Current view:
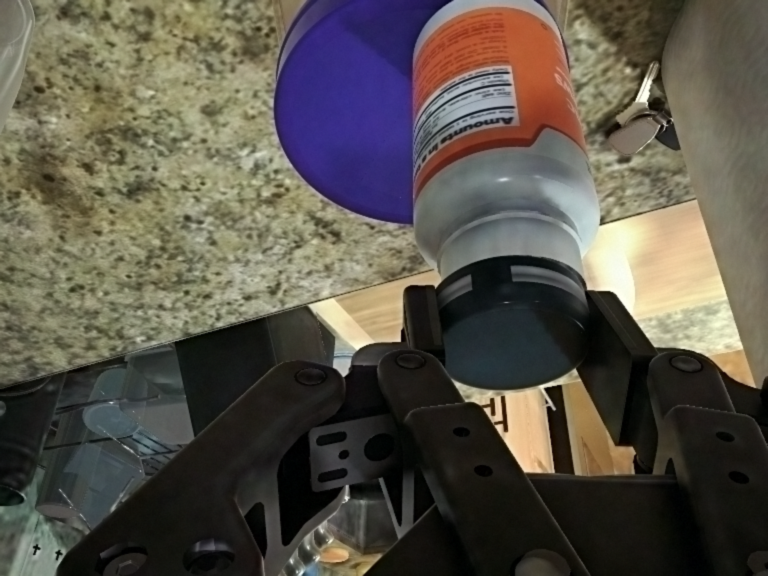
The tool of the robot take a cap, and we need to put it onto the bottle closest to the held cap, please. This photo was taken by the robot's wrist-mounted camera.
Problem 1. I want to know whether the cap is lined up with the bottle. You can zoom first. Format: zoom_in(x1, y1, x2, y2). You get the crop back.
zoom_in(380, 140, 710, 470)
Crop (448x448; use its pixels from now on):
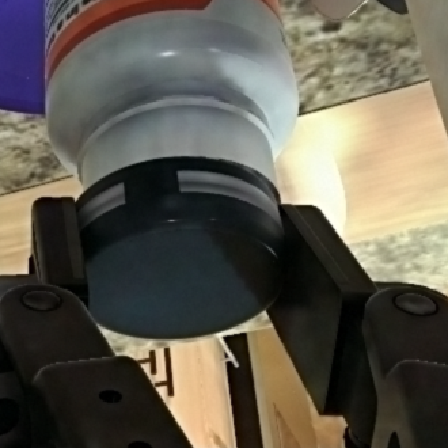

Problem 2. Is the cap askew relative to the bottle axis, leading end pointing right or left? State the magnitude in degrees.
left, 1.4°

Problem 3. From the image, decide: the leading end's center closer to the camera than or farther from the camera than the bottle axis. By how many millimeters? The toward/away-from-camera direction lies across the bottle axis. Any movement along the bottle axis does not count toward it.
closer, 0.5 mm

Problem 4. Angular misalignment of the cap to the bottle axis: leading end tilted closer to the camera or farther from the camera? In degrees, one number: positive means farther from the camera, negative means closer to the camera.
+2.4

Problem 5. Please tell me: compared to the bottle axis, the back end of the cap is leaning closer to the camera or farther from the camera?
closer

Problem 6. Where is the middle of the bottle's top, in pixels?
(181, 218)

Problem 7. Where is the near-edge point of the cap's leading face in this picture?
(162, 156)

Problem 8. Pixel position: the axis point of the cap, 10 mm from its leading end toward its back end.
(175, 269)

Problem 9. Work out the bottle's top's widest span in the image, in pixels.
199 px

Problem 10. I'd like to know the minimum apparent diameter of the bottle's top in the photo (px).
111 px

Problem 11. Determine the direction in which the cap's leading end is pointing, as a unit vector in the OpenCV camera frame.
[0.01, -0.78, 0.63]

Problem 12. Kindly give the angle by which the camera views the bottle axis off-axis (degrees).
55.1°

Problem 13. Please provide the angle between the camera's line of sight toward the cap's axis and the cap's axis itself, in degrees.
53.0°

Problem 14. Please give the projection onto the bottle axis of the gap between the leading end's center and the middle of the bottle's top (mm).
1.6 mm

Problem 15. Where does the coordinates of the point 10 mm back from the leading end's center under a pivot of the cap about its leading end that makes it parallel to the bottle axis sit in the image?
(174, 270)

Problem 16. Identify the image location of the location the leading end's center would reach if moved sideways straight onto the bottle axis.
(182, 225)

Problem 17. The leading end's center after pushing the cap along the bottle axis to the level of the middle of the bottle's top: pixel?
(169, 217)

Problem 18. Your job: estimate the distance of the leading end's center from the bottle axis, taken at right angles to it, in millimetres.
2.2 mm
